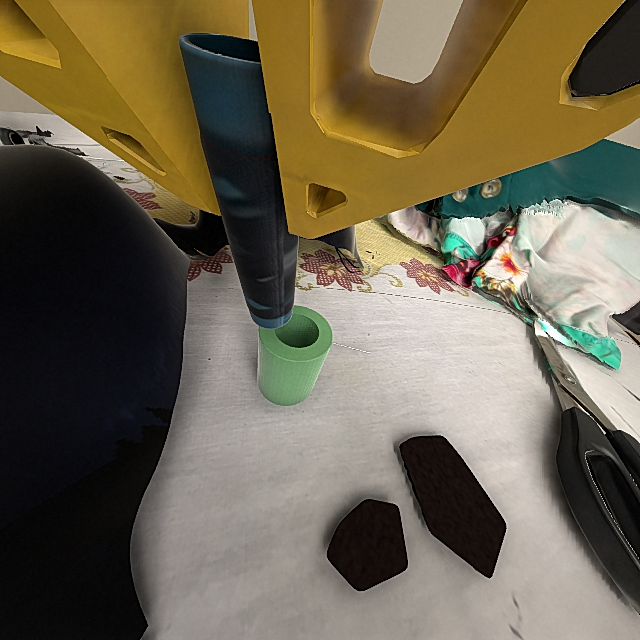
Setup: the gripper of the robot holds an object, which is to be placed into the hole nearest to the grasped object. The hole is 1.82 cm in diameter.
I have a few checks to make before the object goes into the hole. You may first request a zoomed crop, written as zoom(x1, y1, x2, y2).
zoom(130, 70, 430, 370)
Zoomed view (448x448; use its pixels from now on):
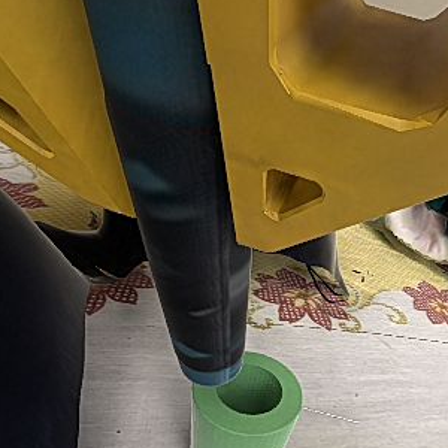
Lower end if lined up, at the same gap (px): (255, 362)
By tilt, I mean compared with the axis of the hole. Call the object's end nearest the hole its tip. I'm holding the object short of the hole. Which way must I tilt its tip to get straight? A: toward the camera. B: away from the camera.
A
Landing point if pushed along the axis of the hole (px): (209, 386)
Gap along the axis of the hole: 9 mm
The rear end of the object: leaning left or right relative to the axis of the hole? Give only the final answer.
Left
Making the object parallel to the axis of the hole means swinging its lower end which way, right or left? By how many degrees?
Left, 4°
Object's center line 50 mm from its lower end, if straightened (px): (235, 79)
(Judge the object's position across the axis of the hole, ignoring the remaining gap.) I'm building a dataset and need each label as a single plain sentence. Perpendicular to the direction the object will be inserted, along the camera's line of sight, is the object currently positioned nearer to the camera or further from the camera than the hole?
It is positioned nearer to the camera.
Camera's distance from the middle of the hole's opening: 8.4 cm
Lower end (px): (211, 360)
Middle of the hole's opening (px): (249, 387)
